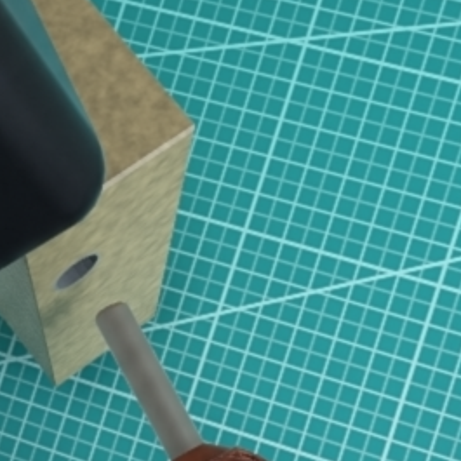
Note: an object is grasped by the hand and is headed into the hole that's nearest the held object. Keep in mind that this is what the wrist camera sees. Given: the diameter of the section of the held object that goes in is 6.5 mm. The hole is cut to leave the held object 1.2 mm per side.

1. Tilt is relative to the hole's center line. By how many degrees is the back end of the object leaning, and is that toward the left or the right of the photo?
9°, toward the left.
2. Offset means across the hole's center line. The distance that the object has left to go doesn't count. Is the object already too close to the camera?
No
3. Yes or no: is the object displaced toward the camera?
No
